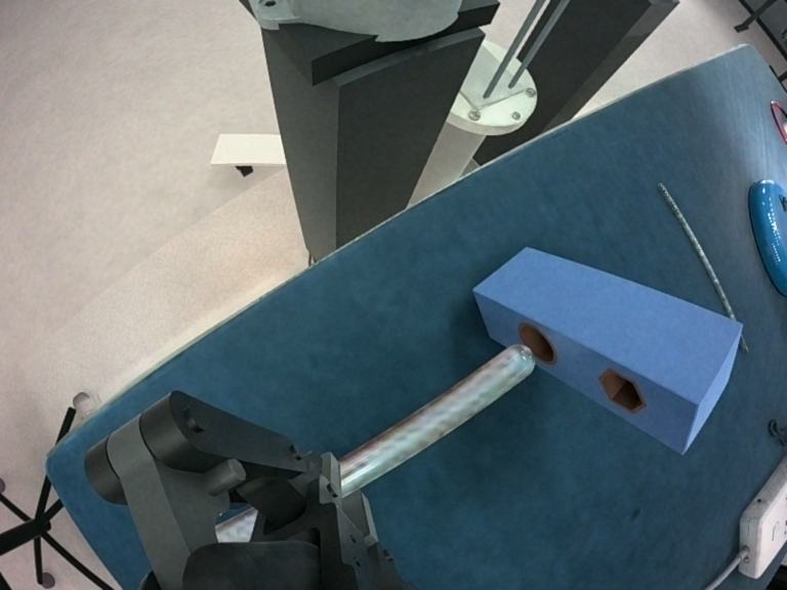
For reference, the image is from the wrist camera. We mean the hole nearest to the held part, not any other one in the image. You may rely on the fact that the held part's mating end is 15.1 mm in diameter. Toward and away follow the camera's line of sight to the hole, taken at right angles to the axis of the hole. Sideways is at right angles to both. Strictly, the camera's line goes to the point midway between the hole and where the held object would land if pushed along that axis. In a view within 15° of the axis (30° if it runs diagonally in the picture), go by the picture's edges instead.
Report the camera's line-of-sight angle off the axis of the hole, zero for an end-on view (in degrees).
65°
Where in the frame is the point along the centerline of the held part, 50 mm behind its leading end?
(437, 418)
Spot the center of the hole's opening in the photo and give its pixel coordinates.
(537, 344)
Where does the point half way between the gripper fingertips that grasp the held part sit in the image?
(328, 493)
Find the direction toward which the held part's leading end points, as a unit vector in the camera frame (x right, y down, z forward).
[0.84, -0.53, 0.12]
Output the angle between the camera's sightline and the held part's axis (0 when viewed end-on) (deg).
71°
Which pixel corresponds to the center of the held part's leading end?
(530, 351)
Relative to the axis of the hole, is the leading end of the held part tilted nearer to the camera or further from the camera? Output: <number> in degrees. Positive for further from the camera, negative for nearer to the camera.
-5
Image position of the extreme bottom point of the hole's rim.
(551, 360)
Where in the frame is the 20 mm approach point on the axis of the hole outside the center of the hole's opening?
(506, 372)
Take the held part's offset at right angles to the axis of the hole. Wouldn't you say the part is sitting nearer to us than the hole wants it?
Yes
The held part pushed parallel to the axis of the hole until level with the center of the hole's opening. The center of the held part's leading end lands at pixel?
(540, 343)
